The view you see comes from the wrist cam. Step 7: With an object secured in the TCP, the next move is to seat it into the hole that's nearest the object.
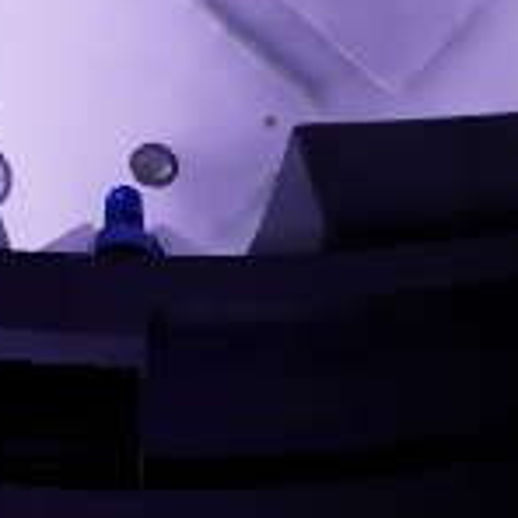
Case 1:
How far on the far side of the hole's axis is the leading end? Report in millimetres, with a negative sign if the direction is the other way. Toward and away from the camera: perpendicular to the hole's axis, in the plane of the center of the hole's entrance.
-1

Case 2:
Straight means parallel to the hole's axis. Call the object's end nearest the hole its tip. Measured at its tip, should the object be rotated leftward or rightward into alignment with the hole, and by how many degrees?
Rightward, 10°

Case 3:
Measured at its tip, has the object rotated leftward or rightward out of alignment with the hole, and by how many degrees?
Leftward, 10°
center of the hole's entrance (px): (153, 165)
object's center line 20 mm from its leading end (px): (122, 247)
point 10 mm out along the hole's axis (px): (148, 180)
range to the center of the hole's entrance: 20.9 cm
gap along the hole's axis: 29 mm
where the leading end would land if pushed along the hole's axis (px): (142, 156)
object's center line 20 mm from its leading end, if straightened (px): (107, 238)
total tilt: 10 deg
